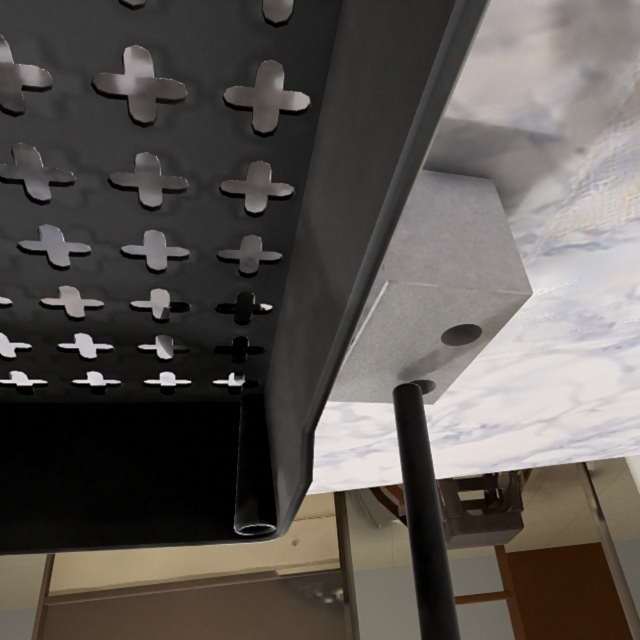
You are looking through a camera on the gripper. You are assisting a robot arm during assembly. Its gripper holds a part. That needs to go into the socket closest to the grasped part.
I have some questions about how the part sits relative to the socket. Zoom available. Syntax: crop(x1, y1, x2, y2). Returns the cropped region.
crop(280, 310, 490, 520)
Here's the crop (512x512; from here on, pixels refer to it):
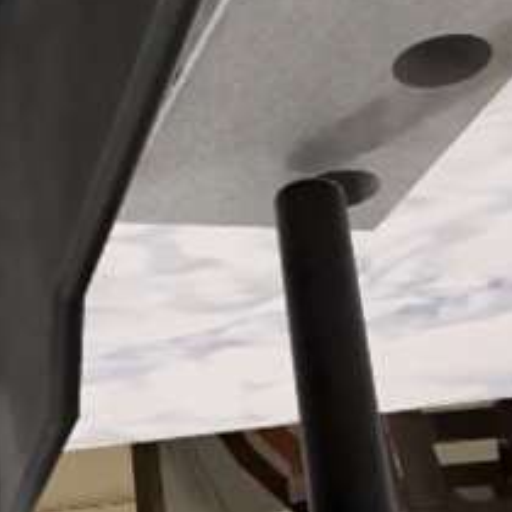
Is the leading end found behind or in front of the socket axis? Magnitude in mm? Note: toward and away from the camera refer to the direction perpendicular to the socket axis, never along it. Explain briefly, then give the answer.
Leading end at (308, 196), socket at (337, 190)
Gap along the axis ≈ 6.5 mm
Pushed straight in, it lands at (302, 162)
Its miss has a component of 33.4 px toward the viewer
Scale that way ≈ 2.56 px/mm
Offset = 33.4 / 2.56 = 13.0 mm
Final answer: 13.0 mm in front
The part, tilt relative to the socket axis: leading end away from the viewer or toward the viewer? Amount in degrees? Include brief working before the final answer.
Leading end at (308, 196)
30 mm back along its center line: (330, 360)
If it were straight, that would be at (340, 368)
The difference has a component of 8.4 px toward the viewer
At about 2.16 px/mm, that's 8.4 / 2.16 = 3.9 mm
Its tail end leans asin(3.9 / 30) = 7° that way, so its leading end points away from the viewer
Final answer: 7° away
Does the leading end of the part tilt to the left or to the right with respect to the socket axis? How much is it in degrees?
2° right
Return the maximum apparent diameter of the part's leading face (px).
73
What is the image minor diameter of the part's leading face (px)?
39
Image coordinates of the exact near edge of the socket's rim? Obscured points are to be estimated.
(334, 170)
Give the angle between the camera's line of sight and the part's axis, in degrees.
57
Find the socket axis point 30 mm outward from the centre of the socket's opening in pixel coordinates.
(369, 351)
